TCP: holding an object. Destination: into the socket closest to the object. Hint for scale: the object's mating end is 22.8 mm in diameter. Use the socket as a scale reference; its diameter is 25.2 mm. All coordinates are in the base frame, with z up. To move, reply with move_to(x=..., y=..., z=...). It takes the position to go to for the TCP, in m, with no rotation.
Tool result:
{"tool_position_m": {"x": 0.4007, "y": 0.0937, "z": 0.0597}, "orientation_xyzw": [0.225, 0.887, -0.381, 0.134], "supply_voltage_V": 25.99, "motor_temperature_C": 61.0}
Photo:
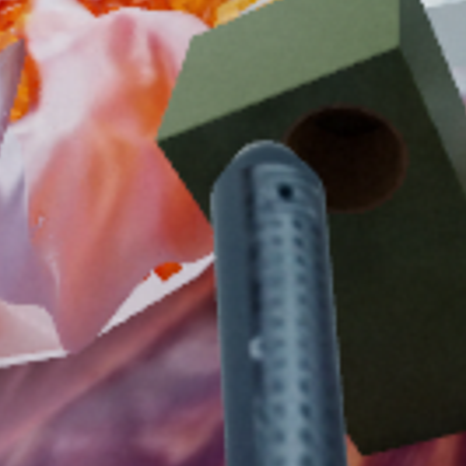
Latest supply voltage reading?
25.99 V
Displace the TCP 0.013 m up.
move_to(x=0.4007, y=0.0937, z=0.0727)
